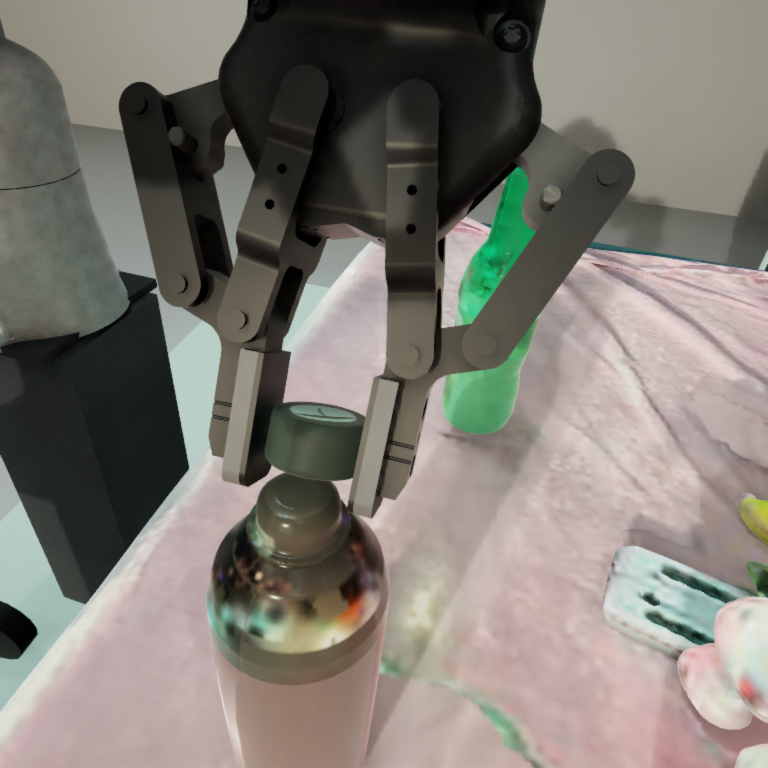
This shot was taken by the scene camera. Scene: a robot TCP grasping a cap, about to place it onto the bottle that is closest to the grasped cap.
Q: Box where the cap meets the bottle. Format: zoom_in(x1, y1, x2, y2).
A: zoom_in(200, 360, 400, 560)
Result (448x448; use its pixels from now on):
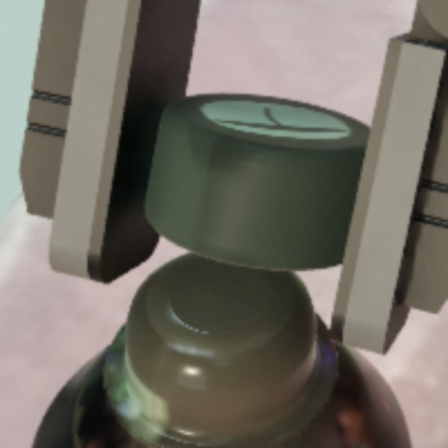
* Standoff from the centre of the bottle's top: 13.4 mm
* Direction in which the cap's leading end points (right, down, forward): [-0.18, 0.97, 0.17]

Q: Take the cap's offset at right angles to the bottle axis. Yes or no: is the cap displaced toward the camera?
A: Yes

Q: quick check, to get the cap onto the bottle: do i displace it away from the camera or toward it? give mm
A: away from the camera, 2.1 mm
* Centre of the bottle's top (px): (221, 294)
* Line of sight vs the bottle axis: 43°
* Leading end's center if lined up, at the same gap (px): (218, 222)
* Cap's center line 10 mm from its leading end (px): (268, 158)

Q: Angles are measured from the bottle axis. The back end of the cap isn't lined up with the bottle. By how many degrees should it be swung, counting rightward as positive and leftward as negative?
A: -10°
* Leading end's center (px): (255, 232)

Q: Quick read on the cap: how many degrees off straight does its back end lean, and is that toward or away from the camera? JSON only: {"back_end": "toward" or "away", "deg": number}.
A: {"back_end": "away", "deg": 26}

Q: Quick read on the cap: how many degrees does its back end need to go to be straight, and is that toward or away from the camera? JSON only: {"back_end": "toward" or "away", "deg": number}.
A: {"back_end": "toward", "deg": 26}
